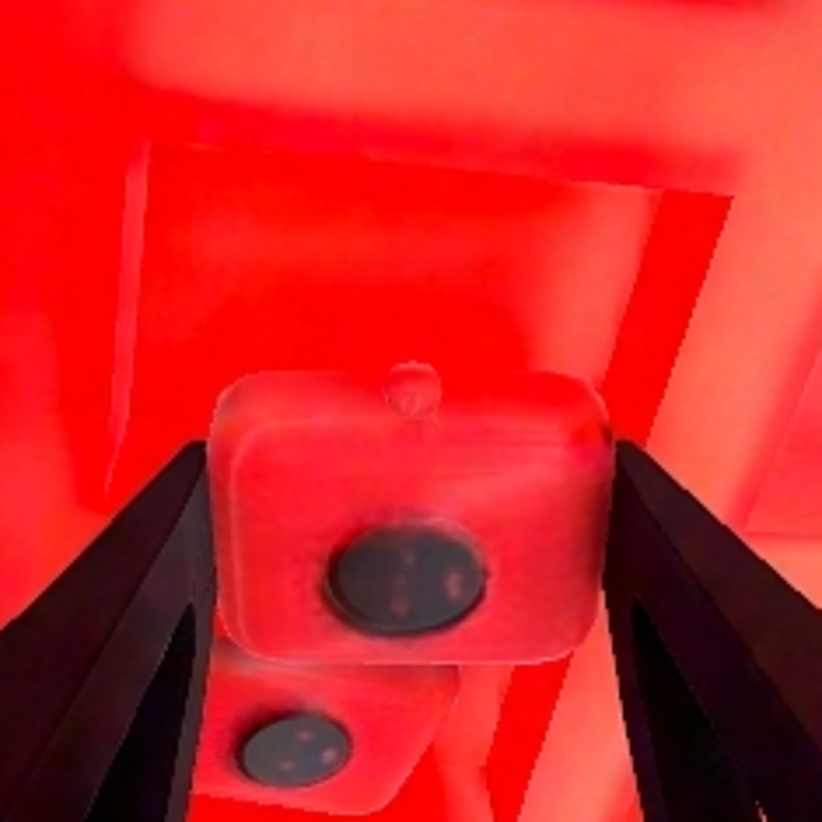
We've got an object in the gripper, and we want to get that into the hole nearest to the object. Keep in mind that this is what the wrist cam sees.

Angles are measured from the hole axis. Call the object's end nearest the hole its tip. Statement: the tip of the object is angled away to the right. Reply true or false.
true
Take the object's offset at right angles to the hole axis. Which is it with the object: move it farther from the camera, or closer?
Move it closer to the camera, 14.1 mm.
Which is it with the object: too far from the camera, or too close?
Too far from the camera, 14.1 mm.
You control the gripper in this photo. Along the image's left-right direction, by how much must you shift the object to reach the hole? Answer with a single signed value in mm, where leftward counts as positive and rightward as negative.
-1.6 mm
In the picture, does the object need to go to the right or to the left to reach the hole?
It needs to go to the right.
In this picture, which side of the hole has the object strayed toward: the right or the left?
It has strayed toward the left.
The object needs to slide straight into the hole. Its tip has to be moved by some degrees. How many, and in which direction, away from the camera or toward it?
3.1 degrees, toward the camera.
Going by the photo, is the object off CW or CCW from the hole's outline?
It's off 9.0° CCW.
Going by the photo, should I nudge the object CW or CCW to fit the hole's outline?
Nudge it 9.0° CW.
